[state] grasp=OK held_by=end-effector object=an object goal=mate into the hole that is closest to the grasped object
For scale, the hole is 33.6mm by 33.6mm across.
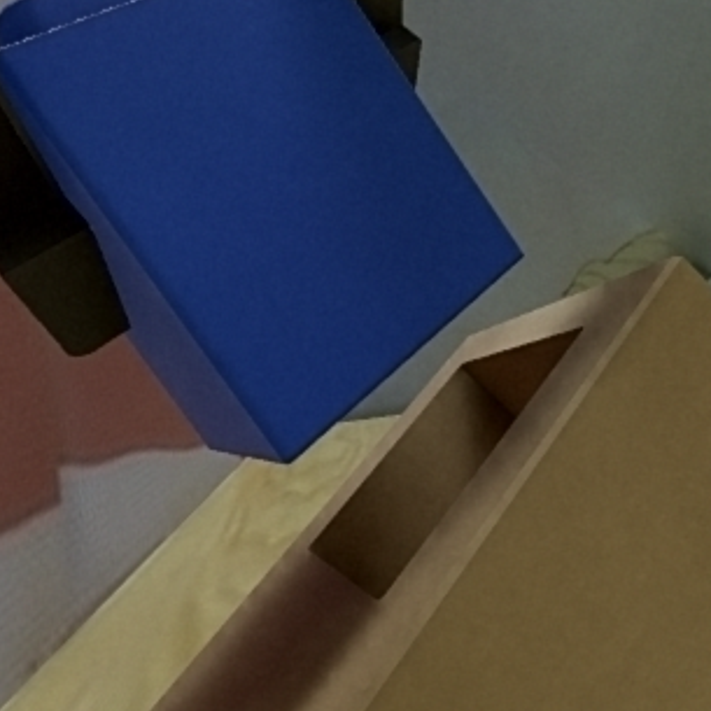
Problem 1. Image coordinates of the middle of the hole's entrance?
(432, 448)
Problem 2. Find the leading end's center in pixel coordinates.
(356, 359)
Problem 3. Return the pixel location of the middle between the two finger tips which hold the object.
(213, 176)
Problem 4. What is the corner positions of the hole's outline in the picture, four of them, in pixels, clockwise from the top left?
(462, 362), (586, 325), (379, 602), (306, 548)
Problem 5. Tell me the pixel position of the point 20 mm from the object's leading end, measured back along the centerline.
(252, 210)
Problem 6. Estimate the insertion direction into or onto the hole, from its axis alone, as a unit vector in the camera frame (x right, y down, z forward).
[0.70, 0.71, 0.03]
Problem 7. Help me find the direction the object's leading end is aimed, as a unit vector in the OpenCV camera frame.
[0.56, 0.82, 0.09]
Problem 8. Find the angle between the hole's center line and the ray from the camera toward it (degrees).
75
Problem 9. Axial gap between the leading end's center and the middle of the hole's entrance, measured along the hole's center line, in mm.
14.2 mm
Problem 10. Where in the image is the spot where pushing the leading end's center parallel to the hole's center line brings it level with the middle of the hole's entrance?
(445, 448)
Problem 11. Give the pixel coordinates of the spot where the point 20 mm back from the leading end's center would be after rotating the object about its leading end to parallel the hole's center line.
(229, 231)
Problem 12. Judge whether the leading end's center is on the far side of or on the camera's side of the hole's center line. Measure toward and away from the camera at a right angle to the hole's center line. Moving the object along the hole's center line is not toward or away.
camera's side
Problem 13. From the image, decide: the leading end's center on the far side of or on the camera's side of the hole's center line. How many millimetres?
4.2 mm to the camera's side
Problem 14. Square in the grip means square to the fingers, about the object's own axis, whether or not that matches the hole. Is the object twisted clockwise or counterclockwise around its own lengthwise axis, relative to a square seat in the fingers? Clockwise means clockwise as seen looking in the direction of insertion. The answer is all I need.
counterclockwise
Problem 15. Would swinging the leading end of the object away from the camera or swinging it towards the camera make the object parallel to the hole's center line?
towards
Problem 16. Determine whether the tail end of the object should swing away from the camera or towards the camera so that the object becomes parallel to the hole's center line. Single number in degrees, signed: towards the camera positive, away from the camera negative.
-5
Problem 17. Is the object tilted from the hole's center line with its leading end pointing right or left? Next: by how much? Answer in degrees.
9° left
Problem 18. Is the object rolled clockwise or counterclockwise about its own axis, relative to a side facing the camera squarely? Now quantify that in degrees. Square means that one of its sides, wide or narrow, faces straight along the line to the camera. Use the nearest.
21° counterclockwise
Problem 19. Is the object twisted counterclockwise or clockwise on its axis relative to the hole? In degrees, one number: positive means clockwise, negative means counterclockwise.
-5
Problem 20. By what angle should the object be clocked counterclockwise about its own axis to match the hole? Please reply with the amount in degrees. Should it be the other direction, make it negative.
-5
